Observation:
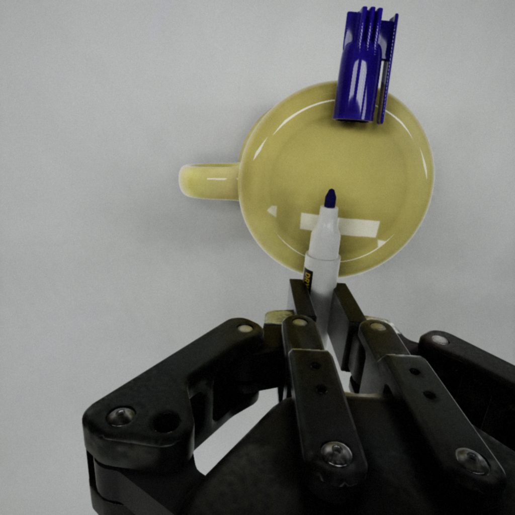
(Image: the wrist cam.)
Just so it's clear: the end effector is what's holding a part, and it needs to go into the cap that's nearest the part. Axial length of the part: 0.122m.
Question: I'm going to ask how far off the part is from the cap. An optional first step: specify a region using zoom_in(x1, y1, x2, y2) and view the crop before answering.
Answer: zoom_in(230, 50, 440, 260)
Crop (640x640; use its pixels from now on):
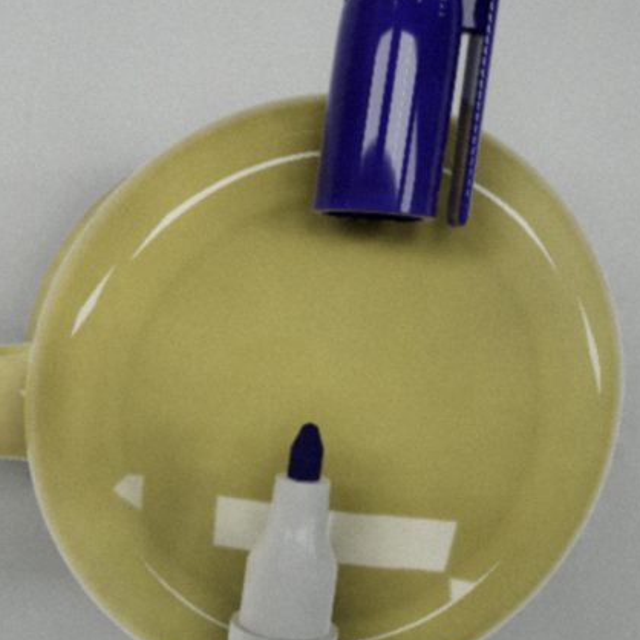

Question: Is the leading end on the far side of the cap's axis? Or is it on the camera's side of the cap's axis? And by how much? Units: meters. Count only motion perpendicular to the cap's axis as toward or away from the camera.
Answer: Unclear from this view: somewhere between 0.009 m to the camera's side and 0.003 m to the far side. I'd look again from closer, or from another side.

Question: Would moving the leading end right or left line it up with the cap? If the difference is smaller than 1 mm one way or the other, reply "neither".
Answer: Right

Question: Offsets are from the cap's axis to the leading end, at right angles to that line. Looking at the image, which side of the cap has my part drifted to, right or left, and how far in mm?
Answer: Left, 4 mm

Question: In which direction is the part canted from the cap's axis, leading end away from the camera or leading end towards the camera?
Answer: Towards
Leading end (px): (310, 422)
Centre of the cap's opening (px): (372, 216)
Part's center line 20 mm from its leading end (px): (291, 566)
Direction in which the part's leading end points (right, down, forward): [0.07, -0.94, -0.34]

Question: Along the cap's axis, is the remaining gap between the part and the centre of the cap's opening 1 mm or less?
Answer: No
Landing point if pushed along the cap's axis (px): (339, 210)
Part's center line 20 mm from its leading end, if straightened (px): (291, 568)
